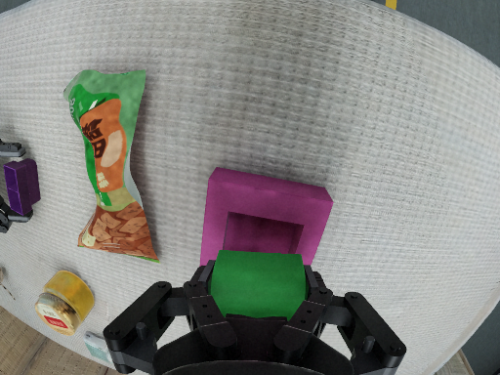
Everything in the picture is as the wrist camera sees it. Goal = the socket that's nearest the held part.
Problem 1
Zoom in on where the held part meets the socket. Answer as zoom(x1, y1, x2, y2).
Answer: zoom(170, 180, 330, 340)
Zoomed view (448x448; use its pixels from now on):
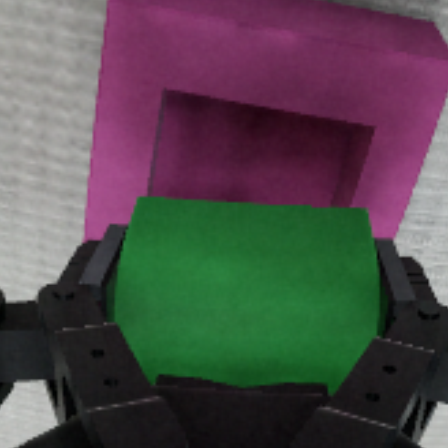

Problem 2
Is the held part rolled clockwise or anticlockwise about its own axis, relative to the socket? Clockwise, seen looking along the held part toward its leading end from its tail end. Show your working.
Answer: Across its leading end, its midline runs from (140, 282) to (353, 294)
Matched to the socket, that would run from (141, 270) to (350, 305)
So it's rolled about 8° anticlockwise
Answer: Anticlockwise

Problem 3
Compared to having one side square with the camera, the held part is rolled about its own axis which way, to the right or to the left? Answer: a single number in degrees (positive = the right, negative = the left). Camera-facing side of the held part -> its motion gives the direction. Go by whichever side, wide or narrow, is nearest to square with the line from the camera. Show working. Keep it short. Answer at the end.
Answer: Across its leading end, its midline runs from (140, 282) to (353, 294)
Square to the camera, that would run from (140, 282) to (353, 293)
So it's rolled about 0°
Answer: 0

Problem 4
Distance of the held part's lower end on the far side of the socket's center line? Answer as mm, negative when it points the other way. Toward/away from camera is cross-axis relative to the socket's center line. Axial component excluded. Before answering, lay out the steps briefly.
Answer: Leading end at (247, 290), socket at (249, 195)
Gap along the axis ≈ 29.3 mm
Pushed straight in, it lands at (250, 229)
Its miss has a component of 33.8 px further from the camera
Scale that way ≈ 2.45 px/mm
Offset = 33.8 / 2.45 = 13.8 mm
Answer: 13.8

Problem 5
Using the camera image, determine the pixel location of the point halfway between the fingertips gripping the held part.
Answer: (248, 266)

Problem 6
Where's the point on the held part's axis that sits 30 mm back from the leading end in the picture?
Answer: (242, 363)

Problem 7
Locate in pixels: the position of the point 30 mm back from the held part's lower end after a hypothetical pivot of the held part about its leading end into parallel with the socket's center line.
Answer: (242, 366)

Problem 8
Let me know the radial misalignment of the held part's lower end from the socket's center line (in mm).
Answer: 13.8 mm
